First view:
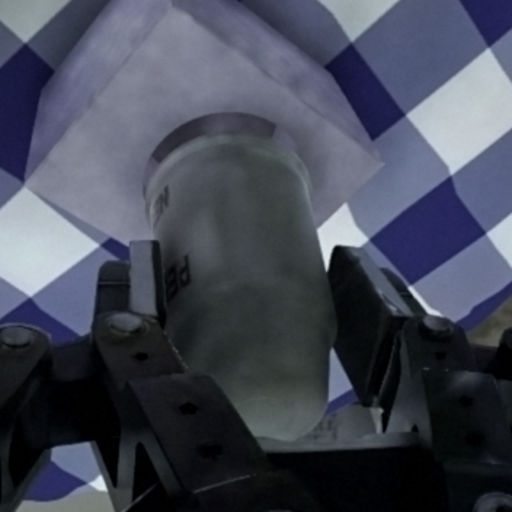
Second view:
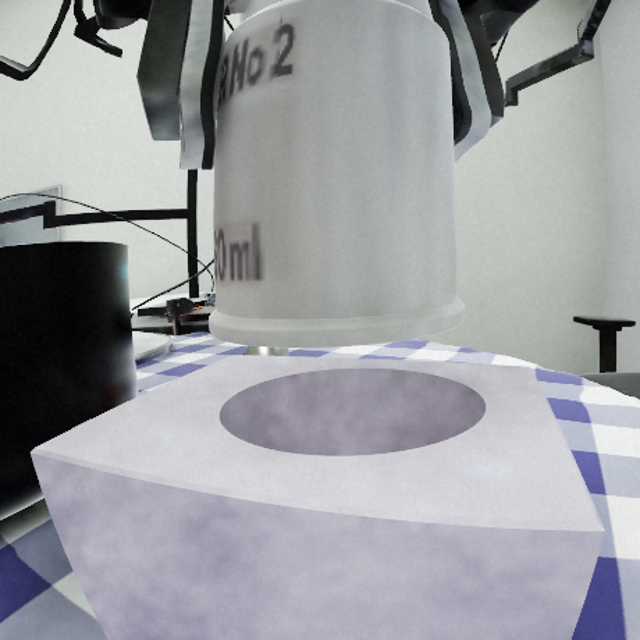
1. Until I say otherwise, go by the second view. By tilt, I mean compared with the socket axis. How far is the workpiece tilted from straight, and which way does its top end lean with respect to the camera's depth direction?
3 degrees, top end toward the camera
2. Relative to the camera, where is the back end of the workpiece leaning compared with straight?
Toward the camera
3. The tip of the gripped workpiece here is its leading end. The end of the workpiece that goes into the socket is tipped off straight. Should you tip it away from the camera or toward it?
toward
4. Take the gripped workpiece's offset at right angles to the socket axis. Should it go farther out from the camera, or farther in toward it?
Farther in toward the camera, 3.7 mm.
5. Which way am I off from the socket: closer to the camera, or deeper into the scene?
Deeper into the scene.
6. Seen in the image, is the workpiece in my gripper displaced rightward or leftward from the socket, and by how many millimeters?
Leftward, 2.3 mm
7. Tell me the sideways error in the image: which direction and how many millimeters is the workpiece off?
Left, 2.3 mm
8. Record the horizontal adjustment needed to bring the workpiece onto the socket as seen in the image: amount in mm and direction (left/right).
2.3 mm right
